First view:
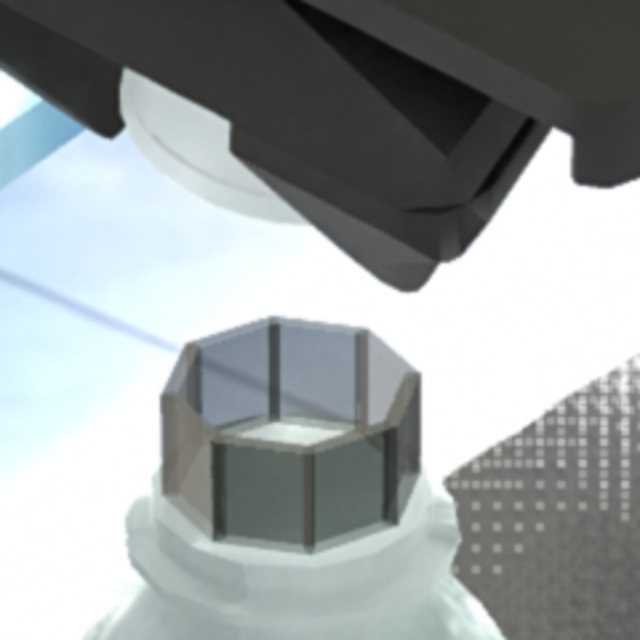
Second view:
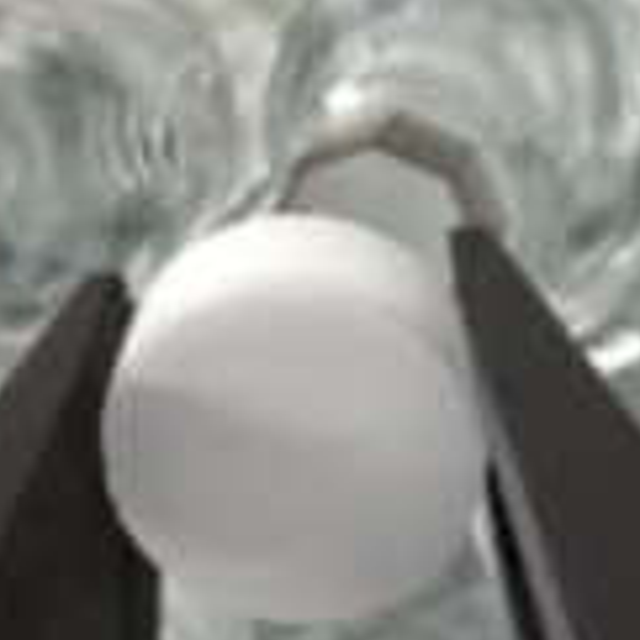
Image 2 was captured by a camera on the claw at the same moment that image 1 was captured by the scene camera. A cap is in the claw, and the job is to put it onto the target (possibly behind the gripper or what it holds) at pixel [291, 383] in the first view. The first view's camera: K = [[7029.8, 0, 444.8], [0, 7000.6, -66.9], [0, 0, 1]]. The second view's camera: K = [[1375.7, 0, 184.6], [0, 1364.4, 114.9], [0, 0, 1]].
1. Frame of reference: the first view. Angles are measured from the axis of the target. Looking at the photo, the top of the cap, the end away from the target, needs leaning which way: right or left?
left
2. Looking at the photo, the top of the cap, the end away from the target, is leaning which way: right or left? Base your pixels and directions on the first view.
right
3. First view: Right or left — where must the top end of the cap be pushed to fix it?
It must be pushed to the left.
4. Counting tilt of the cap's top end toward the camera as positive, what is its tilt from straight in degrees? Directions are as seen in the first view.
9°
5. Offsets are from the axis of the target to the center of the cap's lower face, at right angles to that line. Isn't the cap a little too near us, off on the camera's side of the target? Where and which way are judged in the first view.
Yes
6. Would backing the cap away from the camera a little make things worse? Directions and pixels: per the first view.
No
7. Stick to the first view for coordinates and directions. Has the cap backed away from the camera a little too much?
No
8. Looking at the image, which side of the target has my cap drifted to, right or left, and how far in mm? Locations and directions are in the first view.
Left, 1 mm
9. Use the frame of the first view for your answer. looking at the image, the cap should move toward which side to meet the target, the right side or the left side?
the right side
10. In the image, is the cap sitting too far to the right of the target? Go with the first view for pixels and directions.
No
